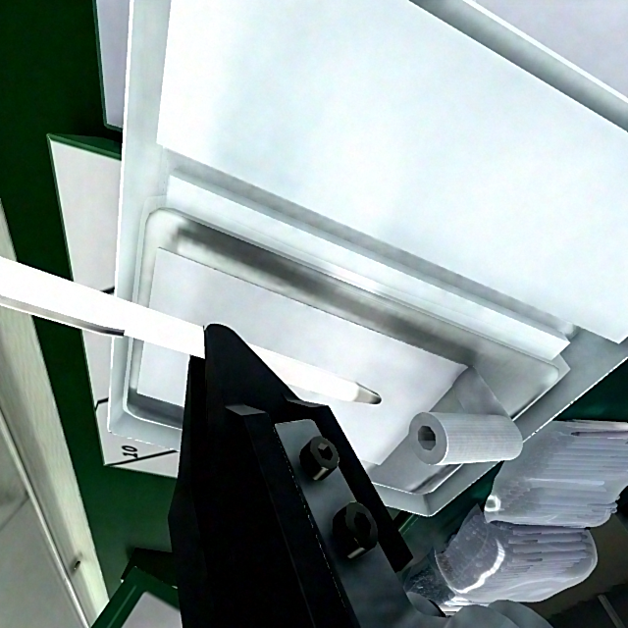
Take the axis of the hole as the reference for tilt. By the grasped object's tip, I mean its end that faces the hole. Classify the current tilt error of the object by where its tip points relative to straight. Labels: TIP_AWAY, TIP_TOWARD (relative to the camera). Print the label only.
TIP_AWAY

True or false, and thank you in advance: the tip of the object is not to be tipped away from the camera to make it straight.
True

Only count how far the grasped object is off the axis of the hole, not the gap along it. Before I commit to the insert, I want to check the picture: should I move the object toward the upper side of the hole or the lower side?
Move it toward the lower side in the picture.

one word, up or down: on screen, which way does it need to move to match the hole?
down

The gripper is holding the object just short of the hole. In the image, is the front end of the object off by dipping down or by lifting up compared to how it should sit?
down

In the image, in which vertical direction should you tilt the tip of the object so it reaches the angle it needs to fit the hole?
Up

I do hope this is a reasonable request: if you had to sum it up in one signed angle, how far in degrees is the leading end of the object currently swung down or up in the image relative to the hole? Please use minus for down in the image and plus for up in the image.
-10°
